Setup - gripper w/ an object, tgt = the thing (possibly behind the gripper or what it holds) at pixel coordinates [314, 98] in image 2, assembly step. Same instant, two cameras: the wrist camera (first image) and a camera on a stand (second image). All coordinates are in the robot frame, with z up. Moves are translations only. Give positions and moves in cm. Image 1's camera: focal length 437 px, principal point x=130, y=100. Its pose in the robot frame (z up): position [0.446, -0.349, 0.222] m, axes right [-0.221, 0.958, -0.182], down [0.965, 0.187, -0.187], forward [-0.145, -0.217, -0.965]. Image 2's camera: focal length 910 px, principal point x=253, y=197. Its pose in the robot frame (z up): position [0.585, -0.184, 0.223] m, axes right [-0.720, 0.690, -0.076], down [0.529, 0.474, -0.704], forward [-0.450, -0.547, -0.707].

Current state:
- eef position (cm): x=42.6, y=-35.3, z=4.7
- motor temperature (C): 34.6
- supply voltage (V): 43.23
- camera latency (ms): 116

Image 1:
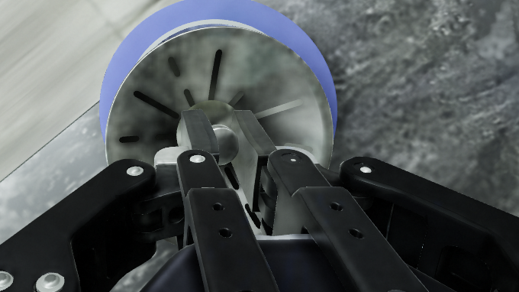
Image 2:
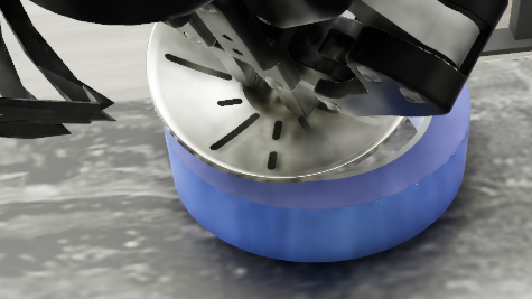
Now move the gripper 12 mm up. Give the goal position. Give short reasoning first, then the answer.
Now at x=42.6, y=-35.3, z=4.7
Move by x=0.0, y=0.0, z=1.2
x: 42.6 + 0.0 = 42.6
y: -35.3 + 0.0 = -35.3
z: 4.7 + 1.2 = 5.9
So: x=42.6, y=-35.3, z=5.9
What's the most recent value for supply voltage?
43.23 V
